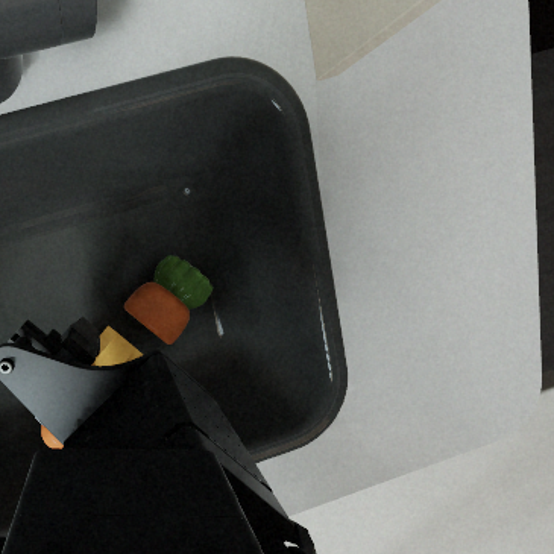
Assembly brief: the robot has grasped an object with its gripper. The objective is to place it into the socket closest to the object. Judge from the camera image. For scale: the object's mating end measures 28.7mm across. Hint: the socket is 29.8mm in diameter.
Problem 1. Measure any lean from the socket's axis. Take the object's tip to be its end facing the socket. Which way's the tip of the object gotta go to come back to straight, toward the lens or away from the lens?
Toward
